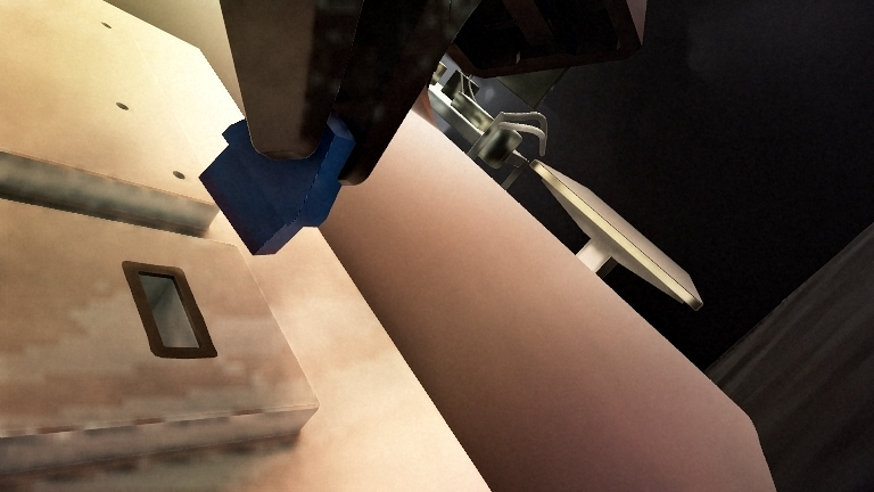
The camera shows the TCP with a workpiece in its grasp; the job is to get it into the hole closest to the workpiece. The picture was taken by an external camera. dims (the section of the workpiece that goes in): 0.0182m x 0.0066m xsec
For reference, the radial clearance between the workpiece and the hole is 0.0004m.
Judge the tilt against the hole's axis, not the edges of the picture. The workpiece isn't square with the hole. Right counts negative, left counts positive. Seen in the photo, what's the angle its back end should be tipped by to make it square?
9.0°
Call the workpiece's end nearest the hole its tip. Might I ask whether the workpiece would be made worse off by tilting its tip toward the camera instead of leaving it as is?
No
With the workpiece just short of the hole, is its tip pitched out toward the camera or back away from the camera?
Back away from the camera
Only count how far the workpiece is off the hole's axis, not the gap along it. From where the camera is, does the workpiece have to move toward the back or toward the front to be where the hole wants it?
front
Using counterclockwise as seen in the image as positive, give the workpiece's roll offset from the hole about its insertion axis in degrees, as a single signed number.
20.1
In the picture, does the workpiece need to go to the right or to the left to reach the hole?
It needs to go to the left.
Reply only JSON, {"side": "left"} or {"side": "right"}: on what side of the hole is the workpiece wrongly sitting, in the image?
{"side": "right"}
